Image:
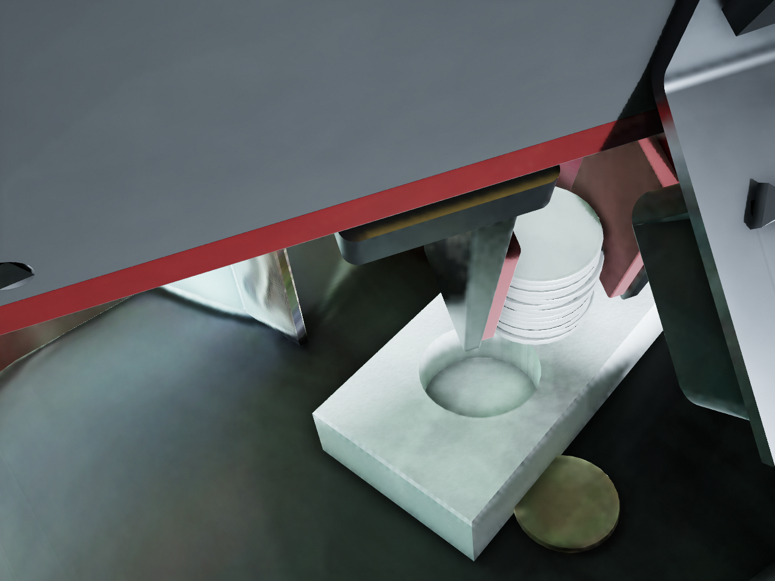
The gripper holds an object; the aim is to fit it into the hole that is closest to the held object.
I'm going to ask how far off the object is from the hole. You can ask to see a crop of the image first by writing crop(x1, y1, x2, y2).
crop(260, 180, 650, 570)
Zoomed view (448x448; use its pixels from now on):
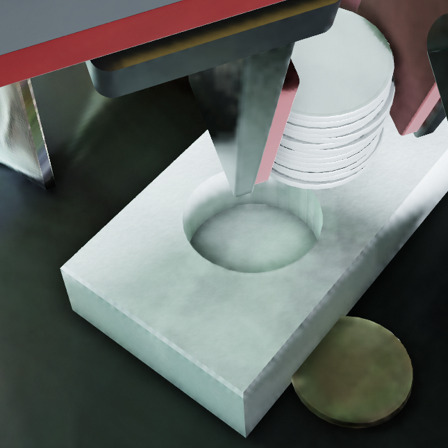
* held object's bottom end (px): [312, 132]
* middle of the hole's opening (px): [251, 216]
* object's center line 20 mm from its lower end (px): [319, 63]
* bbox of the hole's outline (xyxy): [182, 166, 322, 272]
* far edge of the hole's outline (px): [253, 164]
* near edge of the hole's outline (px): [250, 274]
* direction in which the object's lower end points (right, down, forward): [0.08, 0.59, 0.81]
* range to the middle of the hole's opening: 18.7 cm
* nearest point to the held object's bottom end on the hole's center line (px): [248, 148]
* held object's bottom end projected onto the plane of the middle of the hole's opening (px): [310, 201]
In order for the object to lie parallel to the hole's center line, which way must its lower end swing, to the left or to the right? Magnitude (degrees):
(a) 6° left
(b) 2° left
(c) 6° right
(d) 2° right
d
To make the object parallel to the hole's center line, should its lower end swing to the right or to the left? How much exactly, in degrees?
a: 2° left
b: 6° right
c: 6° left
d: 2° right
d
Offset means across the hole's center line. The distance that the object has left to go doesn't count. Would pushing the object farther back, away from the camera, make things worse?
Yes
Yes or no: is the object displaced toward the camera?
No
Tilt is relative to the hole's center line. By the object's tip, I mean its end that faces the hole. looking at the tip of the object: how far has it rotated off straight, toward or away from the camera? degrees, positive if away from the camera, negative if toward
+8°
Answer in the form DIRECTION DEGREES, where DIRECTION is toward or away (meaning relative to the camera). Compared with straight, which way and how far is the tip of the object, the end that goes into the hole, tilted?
away 8
